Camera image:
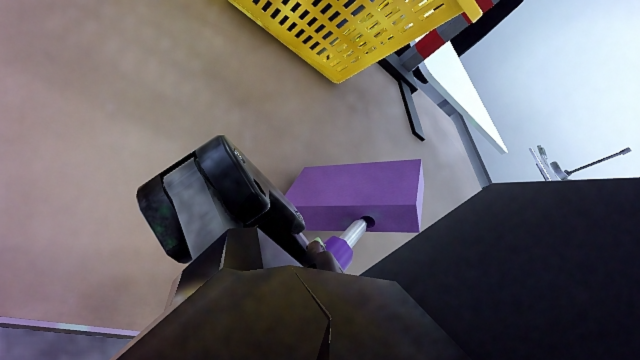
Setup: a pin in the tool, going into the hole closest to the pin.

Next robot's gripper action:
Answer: Swing the pin's tail end 14° right and 8° away from the camera, pivoting on its leading end. Move the pin 2.9 mm right. Then guide it straight in.
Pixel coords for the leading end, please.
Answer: [362, 223]
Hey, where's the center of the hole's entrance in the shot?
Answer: [367, 221]
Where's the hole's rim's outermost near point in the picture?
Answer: [369, 216]
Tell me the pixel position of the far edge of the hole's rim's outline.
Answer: [365, 227]
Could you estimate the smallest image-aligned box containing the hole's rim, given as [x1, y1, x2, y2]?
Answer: [359, 215, 375, 227]
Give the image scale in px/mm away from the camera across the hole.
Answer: 1.1
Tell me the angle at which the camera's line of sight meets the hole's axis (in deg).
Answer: 42°
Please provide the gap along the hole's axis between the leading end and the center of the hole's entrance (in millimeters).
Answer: 3.0 mm
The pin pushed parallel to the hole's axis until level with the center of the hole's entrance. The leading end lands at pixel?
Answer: [363, 220]
